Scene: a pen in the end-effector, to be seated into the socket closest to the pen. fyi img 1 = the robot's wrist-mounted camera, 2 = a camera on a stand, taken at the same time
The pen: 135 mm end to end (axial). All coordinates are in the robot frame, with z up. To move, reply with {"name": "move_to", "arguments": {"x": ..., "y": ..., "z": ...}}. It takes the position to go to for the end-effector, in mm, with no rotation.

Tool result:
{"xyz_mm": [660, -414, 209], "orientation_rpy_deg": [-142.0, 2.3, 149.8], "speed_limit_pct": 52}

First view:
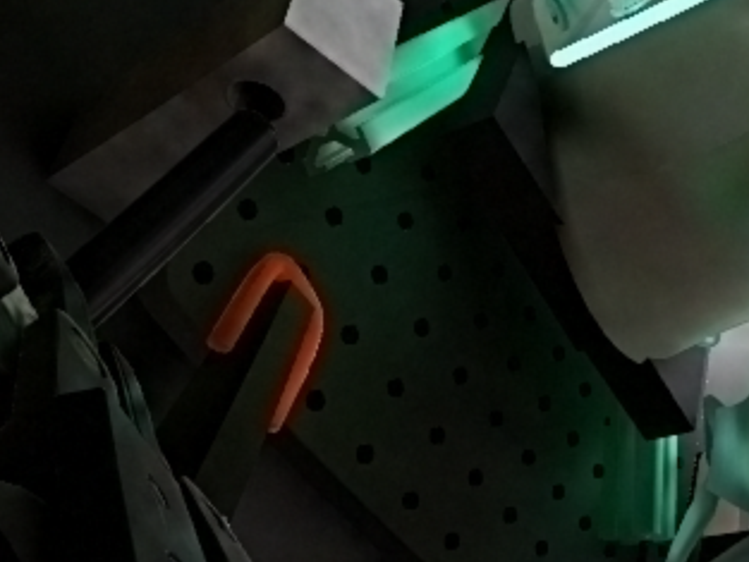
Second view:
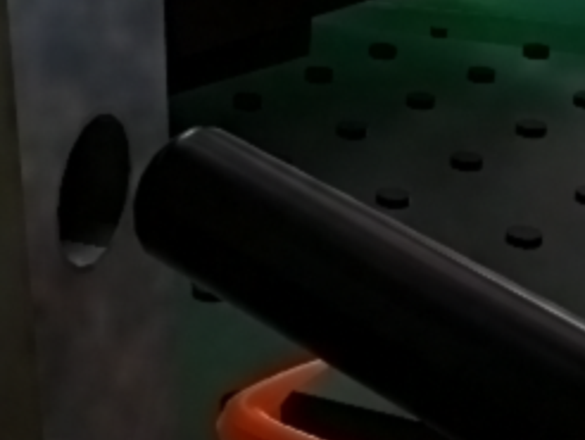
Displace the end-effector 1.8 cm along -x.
{"name": "move_to", "arguments": {"x": 642, "y": -414, "z": 209}}
